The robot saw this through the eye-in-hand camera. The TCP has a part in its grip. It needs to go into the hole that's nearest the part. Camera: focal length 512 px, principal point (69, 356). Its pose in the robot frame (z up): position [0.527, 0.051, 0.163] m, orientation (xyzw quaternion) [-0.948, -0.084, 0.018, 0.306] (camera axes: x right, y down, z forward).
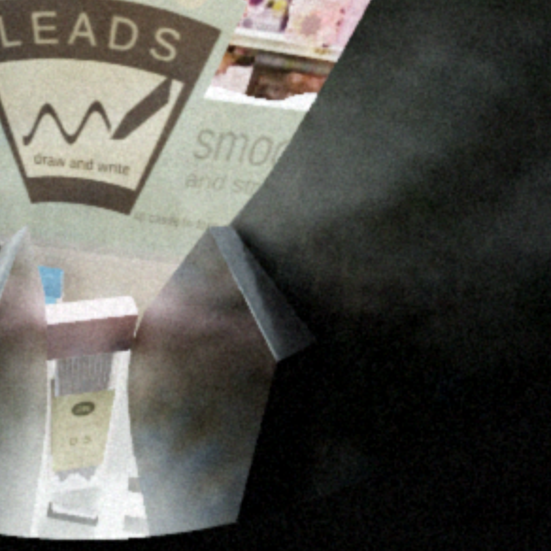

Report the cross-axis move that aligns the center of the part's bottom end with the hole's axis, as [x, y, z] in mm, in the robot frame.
[0.4, -0.2, 0.0]

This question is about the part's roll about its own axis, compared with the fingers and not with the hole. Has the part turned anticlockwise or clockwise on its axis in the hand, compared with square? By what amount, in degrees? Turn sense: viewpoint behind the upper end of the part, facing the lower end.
Anticlockwise, 12°

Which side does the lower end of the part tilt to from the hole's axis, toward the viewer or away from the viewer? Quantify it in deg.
Toward, 3°

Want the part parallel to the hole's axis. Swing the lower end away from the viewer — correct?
Yes

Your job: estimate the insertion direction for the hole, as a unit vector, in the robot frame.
[0.00, 0.00, -1.00]

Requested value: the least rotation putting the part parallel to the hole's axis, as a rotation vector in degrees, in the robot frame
[3, 0, 0]

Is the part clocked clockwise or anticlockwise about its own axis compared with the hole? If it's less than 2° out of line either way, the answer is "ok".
Anticlockwise
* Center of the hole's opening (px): (72, 513)
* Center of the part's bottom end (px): (73, 482)
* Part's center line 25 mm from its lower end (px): (77, 439)
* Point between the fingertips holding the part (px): (87, 331)
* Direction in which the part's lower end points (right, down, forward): [-0.03, 0.63, 0.78]
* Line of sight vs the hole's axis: 19°
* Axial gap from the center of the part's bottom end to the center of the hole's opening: 28 mm
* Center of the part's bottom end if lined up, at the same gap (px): (74, 482)
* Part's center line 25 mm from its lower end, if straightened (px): (76, 444)
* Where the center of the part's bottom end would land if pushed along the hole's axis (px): (71, 513)
